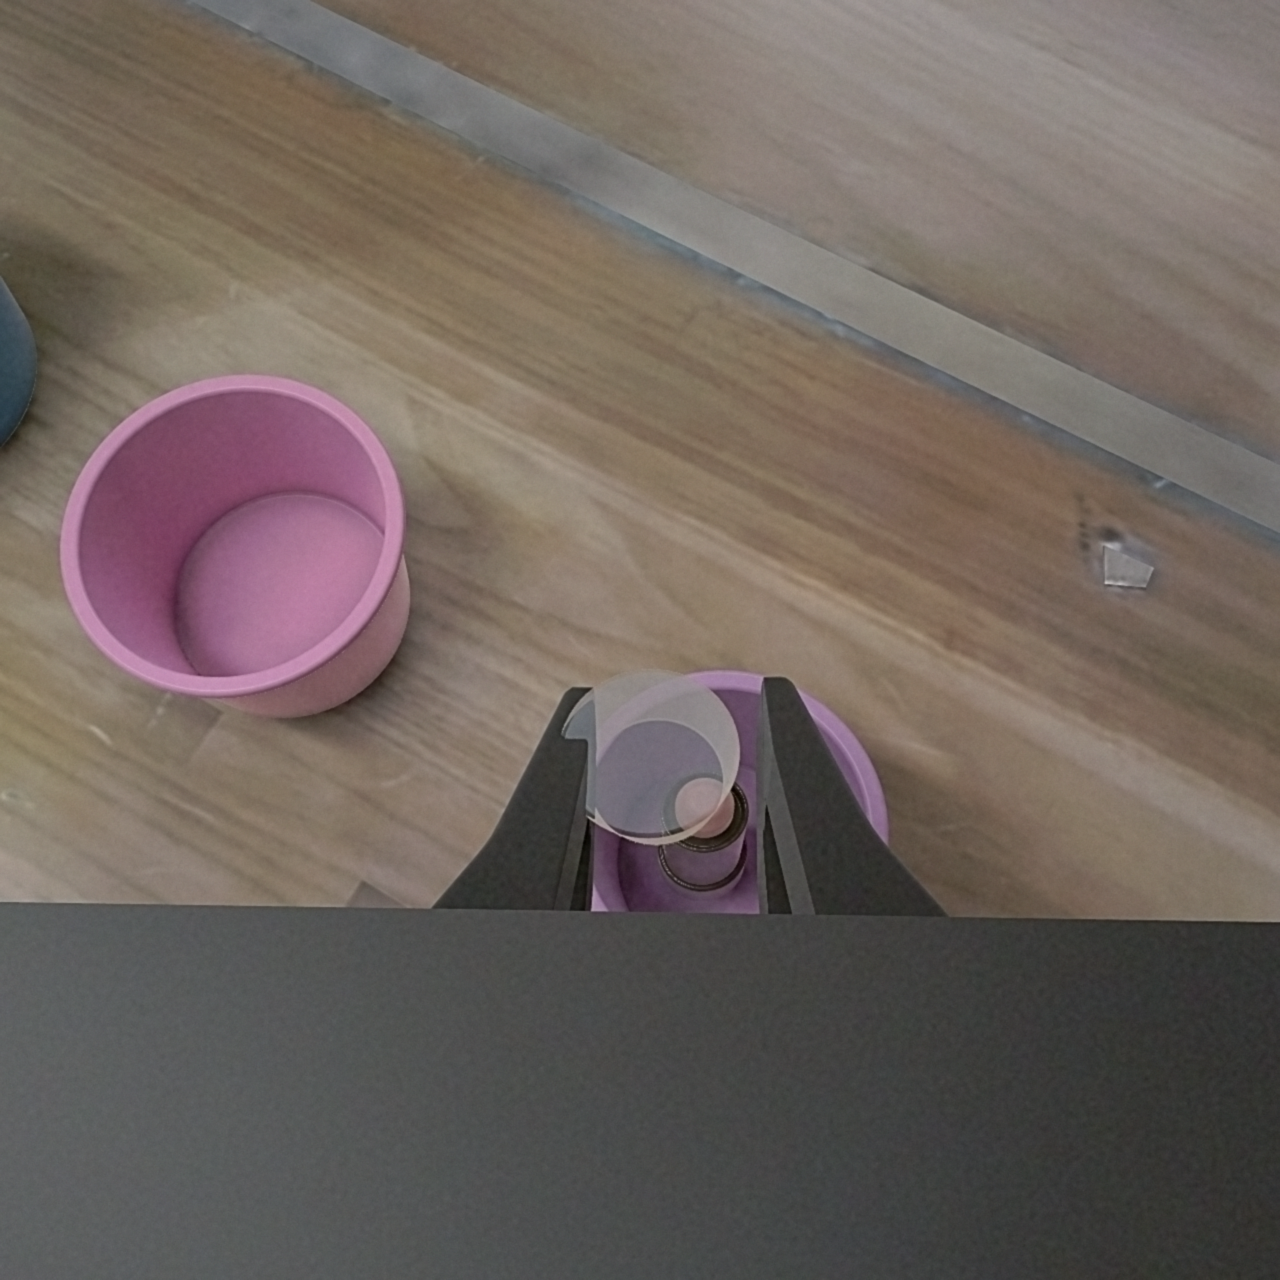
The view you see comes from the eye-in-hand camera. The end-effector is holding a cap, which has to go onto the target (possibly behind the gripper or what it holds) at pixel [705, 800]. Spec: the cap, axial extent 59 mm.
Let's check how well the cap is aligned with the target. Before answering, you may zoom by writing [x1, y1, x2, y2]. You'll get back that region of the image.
[530, 670, 740, 880]
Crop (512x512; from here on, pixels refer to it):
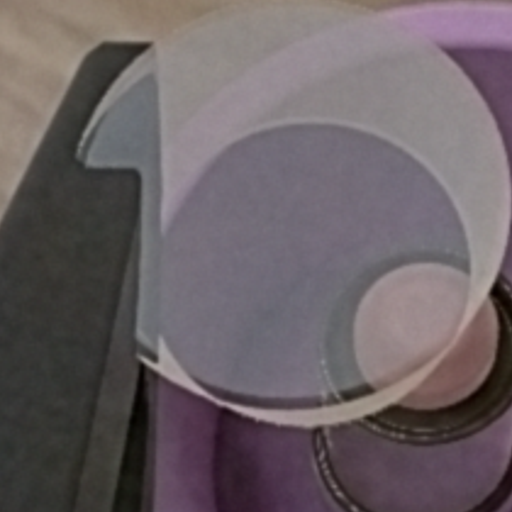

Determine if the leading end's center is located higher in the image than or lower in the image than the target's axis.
Lower

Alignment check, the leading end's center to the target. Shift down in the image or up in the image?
Up

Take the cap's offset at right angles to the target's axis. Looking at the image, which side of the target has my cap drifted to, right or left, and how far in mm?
Left, 8.2 mm

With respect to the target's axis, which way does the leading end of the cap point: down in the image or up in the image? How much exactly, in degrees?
9 degrees up
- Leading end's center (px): (309, 273)
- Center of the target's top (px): (426, 317)
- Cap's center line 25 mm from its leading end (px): (308, 246)
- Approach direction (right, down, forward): [0.02, 0.31, 0.95]
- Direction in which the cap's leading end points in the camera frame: [0.01, 0.16, 0.99]
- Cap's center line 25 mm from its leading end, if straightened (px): (305, 179)
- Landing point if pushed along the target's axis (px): (313, 366)
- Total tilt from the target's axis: 9 degrees
